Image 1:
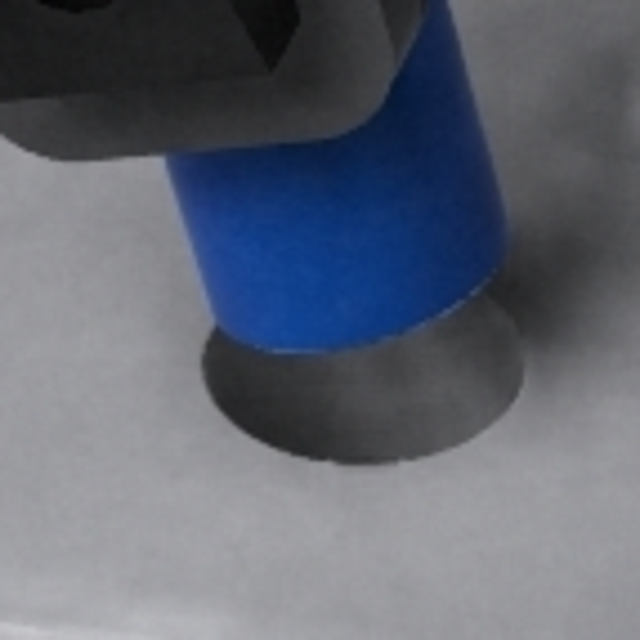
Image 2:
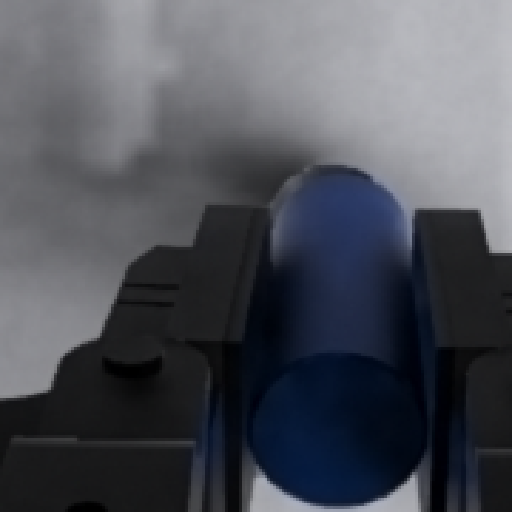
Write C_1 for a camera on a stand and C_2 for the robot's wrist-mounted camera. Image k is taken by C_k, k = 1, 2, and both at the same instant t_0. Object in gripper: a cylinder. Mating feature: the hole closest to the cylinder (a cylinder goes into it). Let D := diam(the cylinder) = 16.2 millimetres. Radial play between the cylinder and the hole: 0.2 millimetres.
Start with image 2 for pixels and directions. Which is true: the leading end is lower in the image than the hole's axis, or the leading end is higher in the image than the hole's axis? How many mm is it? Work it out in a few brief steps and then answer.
Leading end at (341, 236), hole at (333, 232)
Gap along the axis ≈ 6.2 mm
Pushed straight in, it lands at (338, 232)
Its miss has a component of 0.3 px up in the image
Scale that way ≈ 8.05 px/mm
Offset = 0.3 / 8.05 = 0.0 mm
=> 0.0 mm
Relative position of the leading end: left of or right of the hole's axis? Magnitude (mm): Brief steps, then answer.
Leading end at (341, 236), hole at (333, 232)
Gap along the axis ≈ 6.2 mm
Pushed straight in, it lands at (338, 232)
Its miss has a component of 5.6 px right
Scale that way ≈ 8.09 px/mm
Offset = 5.6 / 8.09 = 0.7 mm
=> Right, 0.7 mm
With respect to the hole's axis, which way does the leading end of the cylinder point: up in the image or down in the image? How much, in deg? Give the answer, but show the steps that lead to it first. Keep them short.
Leading end at (341, 236)
30 mm back along its center line: (339, 343)
If it were straight, that would be at (360, 263)
The difference has a component of 81.6 px down in the image
At about 9.87 px/mm, that's 81.6 / 9.87 = 8.3 mm
Its tail end leans asin(8.3 / 30) = 16° that way, so its leading end points up in the image
=> Up, 16 deg
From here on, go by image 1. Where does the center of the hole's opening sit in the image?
(365, 358)
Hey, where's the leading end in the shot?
(362, 272)
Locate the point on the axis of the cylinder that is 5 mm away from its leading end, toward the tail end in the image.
(338, 190)
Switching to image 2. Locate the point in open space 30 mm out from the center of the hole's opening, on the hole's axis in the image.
(349, 257)
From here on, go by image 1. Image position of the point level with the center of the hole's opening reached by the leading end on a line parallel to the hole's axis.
(362, 366)
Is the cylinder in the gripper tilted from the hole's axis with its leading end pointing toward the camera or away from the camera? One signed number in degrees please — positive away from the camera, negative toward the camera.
-8
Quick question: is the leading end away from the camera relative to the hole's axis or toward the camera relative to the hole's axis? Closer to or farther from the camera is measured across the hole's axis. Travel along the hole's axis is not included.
Toward
